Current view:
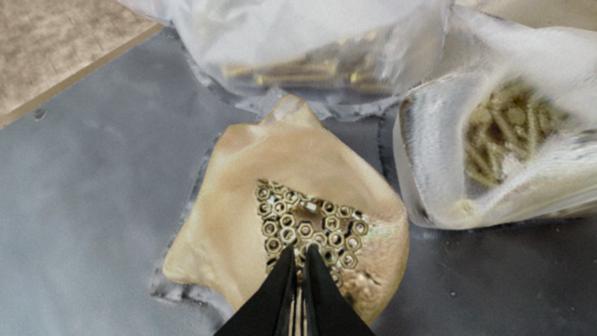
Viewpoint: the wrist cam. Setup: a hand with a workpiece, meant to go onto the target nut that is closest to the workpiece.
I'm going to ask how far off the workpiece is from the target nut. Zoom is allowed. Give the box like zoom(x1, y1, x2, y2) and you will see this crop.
zoom(240, 220, 340, 320)
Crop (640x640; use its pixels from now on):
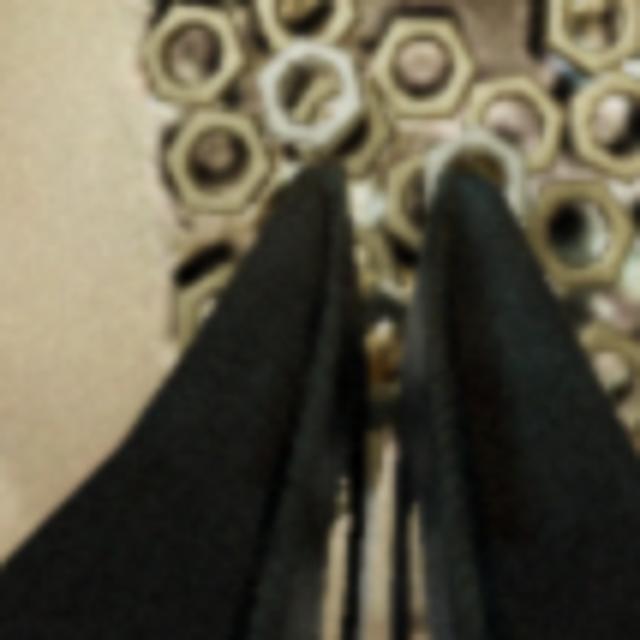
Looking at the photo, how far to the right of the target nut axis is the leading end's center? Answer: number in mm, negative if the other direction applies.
2.7
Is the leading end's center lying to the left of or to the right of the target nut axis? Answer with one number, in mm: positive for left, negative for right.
-2.7
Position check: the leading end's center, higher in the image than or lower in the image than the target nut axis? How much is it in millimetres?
3.9 mm lower
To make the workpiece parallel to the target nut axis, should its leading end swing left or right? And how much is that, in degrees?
Hard to tell from this view: somewhere between 22.0° left and 7.0° right. I'd look again from closer, or from another side.
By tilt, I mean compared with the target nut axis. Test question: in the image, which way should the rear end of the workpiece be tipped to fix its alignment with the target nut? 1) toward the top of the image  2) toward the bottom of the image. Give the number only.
1
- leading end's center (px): (378, 345)
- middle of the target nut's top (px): (347, 277)
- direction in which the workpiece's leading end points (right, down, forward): [0.01, 0.19, 0.98]
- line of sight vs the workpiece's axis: 14.4°
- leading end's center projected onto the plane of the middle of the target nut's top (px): (382, 333)
